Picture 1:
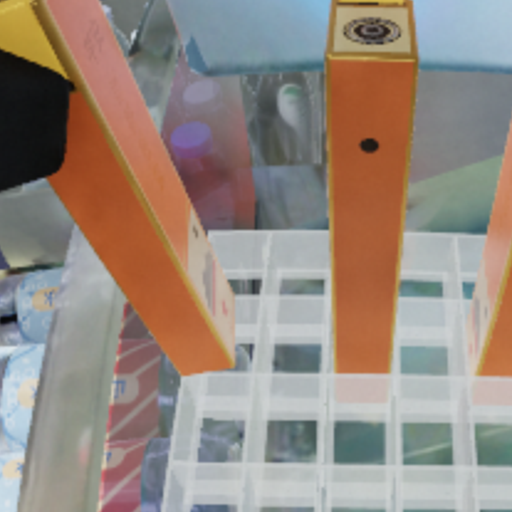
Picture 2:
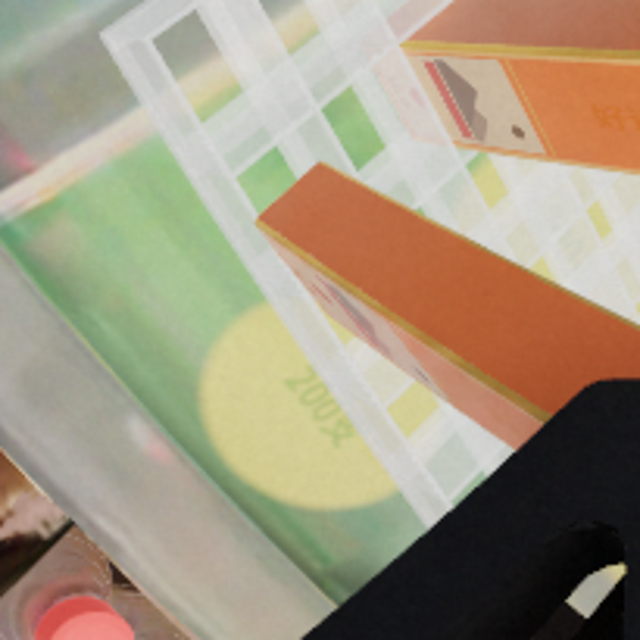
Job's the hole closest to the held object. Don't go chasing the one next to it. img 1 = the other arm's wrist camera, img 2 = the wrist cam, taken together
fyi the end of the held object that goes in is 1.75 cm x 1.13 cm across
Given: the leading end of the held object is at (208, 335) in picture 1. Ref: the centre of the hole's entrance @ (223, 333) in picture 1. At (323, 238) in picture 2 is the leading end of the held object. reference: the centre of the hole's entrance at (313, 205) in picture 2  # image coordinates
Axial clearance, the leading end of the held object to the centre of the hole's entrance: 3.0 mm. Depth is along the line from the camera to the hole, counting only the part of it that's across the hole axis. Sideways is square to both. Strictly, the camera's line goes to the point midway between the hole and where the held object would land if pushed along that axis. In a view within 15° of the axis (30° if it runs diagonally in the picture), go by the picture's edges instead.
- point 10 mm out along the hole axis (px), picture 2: (358, 218)
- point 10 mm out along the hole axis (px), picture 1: (215, 302)
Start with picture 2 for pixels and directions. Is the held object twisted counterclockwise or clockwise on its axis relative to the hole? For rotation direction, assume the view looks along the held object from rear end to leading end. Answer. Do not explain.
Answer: counterclockwise
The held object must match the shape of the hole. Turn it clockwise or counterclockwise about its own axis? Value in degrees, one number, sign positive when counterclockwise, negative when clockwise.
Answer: -7
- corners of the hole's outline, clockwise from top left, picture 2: (236, 178), (316, 113), (385, 230), (311, 296)
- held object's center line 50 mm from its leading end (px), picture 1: (107, 155)
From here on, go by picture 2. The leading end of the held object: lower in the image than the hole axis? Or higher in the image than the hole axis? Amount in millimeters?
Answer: lower, 3 mm
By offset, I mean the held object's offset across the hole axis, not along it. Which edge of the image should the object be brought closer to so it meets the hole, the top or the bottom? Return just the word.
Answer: top
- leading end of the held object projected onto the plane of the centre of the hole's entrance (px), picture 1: (211, 344)
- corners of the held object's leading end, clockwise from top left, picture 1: (182, 304), (235, 294), (236, 369), (180, 378)
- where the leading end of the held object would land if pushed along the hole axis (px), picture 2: (310, 234)
